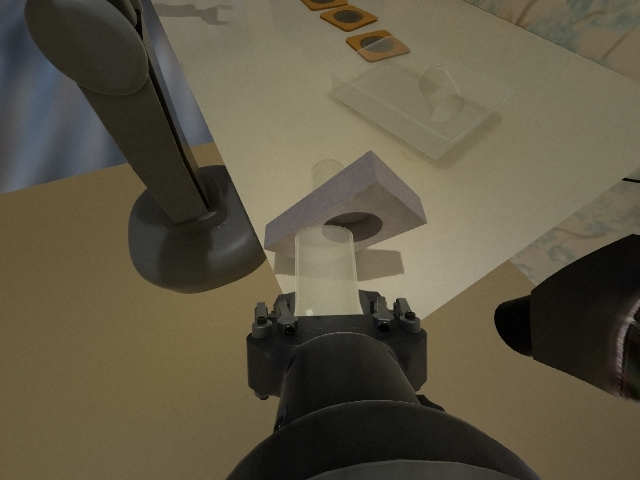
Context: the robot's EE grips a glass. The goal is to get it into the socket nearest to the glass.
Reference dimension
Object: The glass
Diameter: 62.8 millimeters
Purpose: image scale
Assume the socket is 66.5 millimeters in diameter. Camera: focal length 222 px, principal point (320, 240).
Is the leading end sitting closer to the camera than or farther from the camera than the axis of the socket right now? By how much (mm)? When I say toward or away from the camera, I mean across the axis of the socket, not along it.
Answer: Unclear from this view: probably between 7.0 mm closer and 3.0 mm farther. I'd look again from closer, or from another side.
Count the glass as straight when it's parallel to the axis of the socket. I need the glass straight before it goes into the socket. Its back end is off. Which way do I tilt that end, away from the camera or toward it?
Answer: Toward the camera.
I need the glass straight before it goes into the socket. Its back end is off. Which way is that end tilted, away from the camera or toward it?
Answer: Away from the camera.
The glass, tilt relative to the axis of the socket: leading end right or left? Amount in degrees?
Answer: right, 1°
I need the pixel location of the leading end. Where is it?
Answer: (324, 237)
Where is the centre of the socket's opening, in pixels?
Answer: (351, 229)
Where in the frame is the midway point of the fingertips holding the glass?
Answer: (326, 292)
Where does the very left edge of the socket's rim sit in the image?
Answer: (321, 232)
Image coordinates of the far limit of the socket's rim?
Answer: (351, 242)
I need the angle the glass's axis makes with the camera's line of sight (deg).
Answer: 67°
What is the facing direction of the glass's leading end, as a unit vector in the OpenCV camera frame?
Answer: [-0.04, -0.92, 0.39]
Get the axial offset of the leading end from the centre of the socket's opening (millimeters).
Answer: 6.9 mm
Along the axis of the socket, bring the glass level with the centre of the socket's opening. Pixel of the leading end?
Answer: (323, 232)
